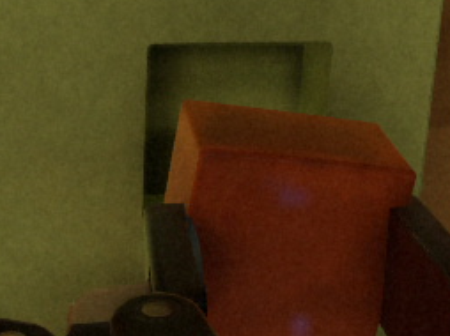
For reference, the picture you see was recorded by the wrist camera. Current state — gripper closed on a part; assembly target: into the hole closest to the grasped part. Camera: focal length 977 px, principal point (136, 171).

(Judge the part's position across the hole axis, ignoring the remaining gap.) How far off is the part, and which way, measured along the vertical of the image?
9 mm toward the bottom

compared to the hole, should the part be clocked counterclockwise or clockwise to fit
counterclockwise

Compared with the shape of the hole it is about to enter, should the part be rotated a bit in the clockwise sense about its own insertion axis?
No

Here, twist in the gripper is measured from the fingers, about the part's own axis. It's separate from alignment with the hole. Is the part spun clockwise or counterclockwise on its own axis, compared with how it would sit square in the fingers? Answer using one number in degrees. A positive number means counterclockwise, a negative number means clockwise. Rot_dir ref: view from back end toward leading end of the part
-10

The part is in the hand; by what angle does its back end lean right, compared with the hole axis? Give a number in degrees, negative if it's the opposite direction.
-7

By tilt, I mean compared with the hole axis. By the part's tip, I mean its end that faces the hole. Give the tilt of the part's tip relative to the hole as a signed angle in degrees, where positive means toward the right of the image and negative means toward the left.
+7°

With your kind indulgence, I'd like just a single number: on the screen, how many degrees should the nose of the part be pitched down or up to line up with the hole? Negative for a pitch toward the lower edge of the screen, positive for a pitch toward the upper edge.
-2°

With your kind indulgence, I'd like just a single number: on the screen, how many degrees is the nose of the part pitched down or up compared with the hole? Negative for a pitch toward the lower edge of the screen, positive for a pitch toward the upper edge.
+2°
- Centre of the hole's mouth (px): (236, 133)
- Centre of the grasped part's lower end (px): (262, 200)
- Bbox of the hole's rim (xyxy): [142, 41, 333, 223]
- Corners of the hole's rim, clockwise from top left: (146, 42), (333, 41), (318, 216), (142, 223)
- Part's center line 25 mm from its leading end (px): (286, 256)
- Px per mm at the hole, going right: 4.8
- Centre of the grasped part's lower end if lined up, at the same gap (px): (259, 157)
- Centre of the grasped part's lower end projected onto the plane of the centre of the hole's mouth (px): (239, 173)
